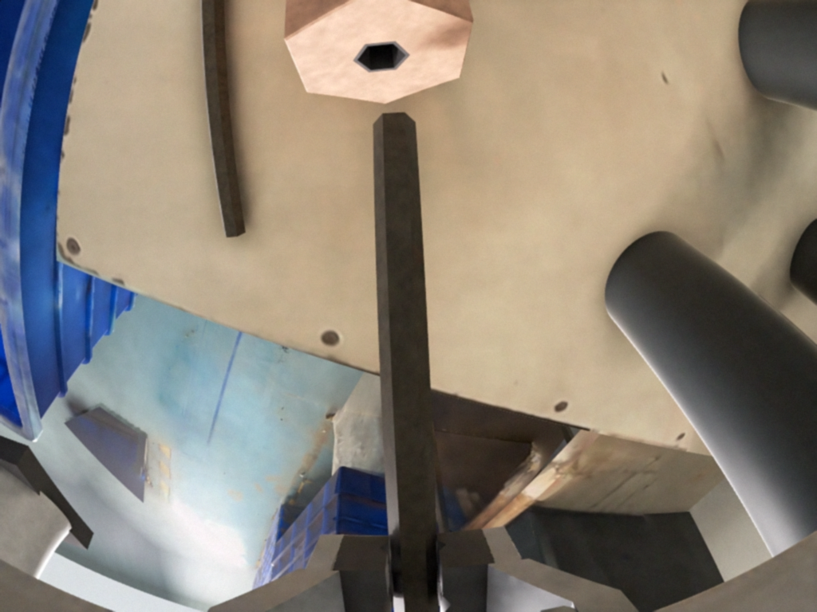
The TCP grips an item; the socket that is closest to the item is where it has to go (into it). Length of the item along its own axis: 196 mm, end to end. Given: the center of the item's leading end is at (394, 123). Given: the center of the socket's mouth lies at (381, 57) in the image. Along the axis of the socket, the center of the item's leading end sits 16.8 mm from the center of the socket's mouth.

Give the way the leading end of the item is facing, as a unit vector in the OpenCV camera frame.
[-0.05, -0.99, 0.14]
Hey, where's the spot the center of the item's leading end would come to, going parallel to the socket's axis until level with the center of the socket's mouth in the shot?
(388, 67)
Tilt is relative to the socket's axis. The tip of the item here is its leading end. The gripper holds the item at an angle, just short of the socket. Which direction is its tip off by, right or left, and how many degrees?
Right, 3 degrees
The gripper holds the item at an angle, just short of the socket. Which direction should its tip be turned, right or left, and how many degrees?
Left, 3 degrees
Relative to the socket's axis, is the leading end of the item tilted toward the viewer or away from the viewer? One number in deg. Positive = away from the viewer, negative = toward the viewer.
7
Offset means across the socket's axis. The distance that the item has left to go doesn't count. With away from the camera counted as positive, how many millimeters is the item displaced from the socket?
4.8 mm
